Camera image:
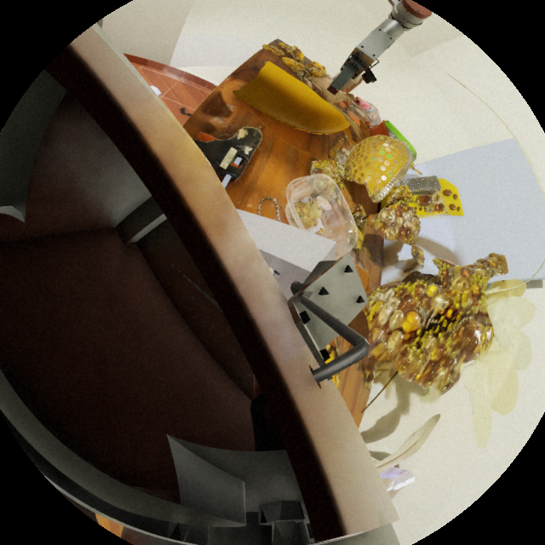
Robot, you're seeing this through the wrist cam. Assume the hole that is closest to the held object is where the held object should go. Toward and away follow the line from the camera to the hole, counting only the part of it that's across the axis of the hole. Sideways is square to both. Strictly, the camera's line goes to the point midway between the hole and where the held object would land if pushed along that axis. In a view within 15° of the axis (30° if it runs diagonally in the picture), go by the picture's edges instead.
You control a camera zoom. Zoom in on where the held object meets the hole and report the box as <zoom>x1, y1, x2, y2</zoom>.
<zoom>220, 220, 320, 320</zoom>
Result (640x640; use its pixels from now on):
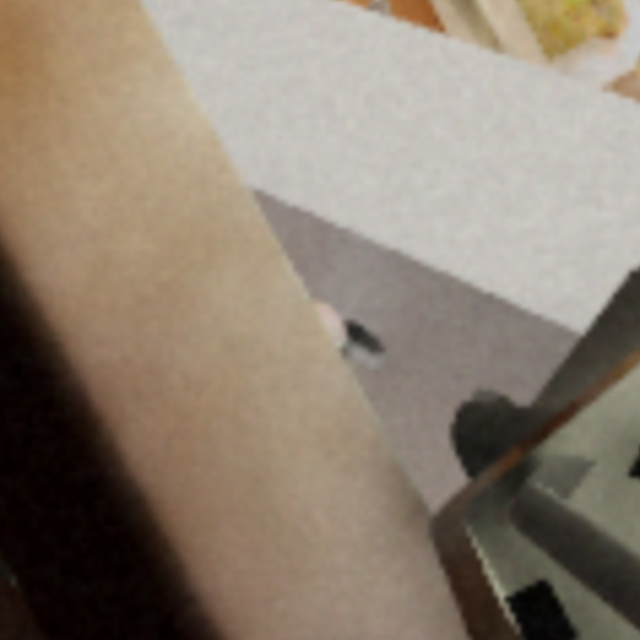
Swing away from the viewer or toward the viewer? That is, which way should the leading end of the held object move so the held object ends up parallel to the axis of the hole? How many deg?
Hard to tell from this view: probably between 14° toward and 13° away. I'd look again from closer, or from another side.
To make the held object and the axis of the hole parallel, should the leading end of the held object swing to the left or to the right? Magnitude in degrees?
Hard to tell from this view: somewhere between 21° left and 7° right. A closer look or another angle would help.
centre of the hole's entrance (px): (361, 345)
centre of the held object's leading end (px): (329, 321)
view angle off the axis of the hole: 63°
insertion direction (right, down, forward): [0.61, -0.66, 0.44]
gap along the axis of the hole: 1.3 mm
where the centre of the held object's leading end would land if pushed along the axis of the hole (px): (335, 315)
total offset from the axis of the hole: 5.6 mm
